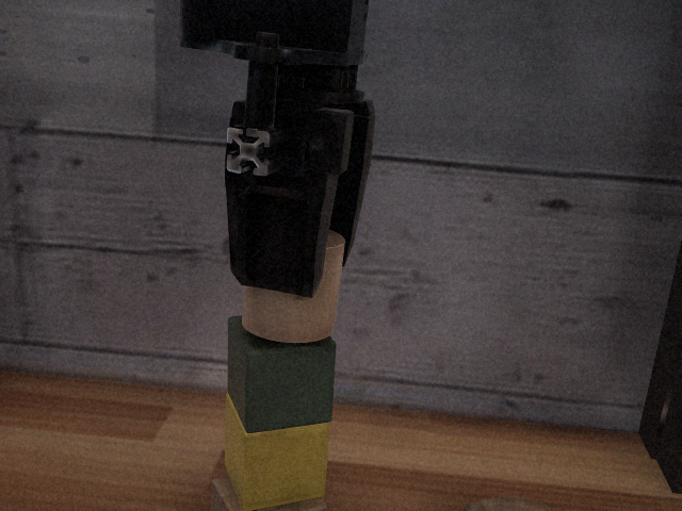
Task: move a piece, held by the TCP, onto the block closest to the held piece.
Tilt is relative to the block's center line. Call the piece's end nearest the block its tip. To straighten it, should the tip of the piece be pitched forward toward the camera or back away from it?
The tip should be pitched back away from the camera.

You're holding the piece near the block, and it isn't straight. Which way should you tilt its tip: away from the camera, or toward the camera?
away

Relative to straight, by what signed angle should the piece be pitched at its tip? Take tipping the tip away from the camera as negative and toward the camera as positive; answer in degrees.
-3°

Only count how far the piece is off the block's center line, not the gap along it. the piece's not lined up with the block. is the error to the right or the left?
to the right

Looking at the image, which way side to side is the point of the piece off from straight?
Left

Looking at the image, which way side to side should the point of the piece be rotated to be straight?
Right

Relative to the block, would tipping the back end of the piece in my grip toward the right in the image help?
No

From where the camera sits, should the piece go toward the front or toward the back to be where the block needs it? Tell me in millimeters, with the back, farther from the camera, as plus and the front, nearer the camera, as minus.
+5 mm

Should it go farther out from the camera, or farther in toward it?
Farther out from the camera, 5 mm.

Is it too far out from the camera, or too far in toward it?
Too far in toward the camera, 5 mm.
